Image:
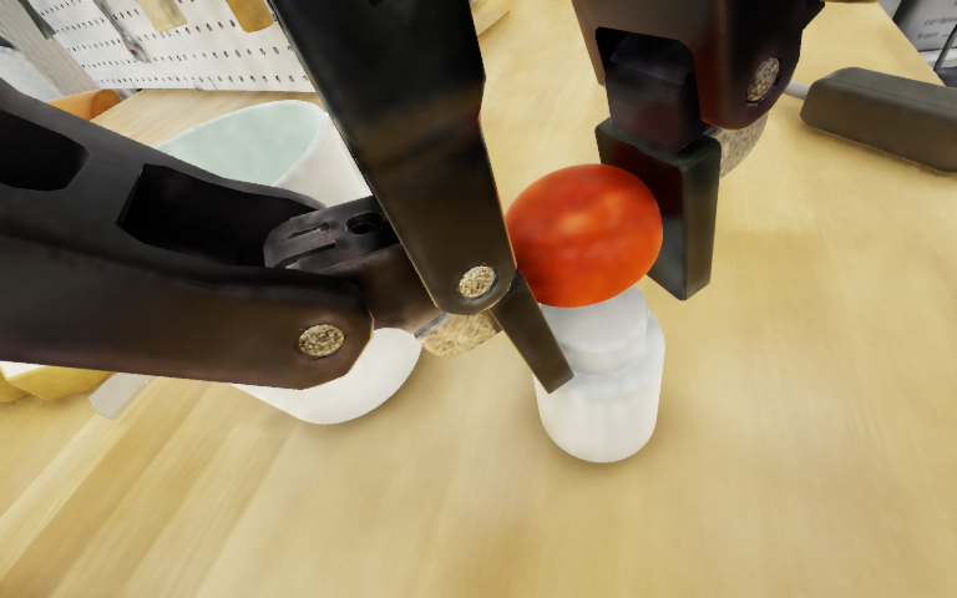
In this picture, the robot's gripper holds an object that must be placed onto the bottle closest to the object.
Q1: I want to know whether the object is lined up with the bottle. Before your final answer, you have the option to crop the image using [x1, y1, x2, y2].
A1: [480, 160, 750, 430]
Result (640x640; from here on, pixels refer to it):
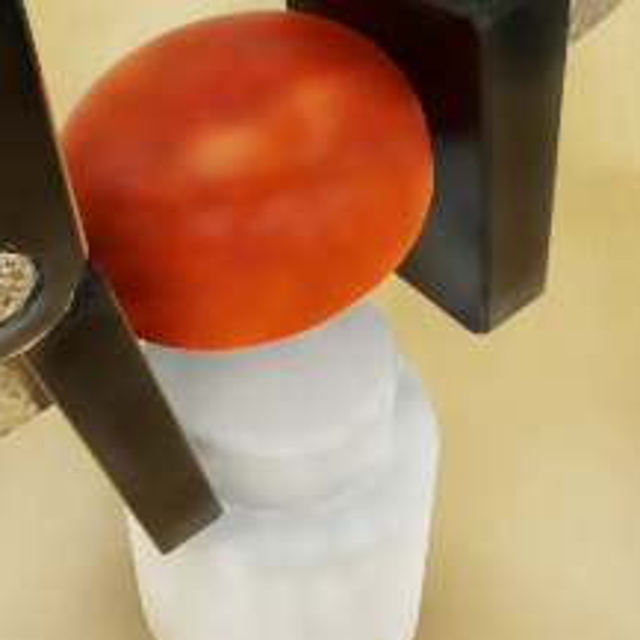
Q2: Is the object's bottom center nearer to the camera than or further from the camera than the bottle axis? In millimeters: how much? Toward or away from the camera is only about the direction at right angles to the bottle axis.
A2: 4.7 mm further
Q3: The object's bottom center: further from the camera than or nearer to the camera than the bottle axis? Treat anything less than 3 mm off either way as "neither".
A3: further
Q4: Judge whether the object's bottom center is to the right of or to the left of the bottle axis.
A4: left
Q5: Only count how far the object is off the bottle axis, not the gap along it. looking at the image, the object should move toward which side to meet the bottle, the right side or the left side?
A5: the right side
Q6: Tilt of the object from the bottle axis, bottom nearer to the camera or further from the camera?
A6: further
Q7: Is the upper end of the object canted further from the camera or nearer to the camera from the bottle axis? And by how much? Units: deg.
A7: 4° nearer
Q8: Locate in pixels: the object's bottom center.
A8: (233, 202)
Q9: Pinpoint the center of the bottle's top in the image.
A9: (265, 347)
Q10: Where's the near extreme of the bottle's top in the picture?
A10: (272, 454)
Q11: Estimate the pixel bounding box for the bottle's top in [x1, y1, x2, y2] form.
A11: [142, 257, 399, 453]
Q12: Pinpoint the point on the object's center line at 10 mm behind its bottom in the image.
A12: (205, 113)
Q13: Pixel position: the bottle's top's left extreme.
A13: (141, 352)
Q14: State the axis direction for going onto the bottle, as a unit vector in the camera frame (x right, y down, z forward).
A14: [0.24, 0.63, 0.74]
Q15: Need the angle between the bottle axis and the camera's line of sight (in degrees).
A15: 38
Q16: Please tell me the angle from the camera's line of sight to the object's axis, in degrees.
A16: 44
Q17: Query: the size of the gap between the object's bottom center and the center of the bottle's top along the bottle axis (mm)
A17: 13.6
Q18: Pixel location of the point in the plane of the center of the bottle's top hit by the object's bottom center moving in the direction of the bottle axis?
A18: (239, 308)
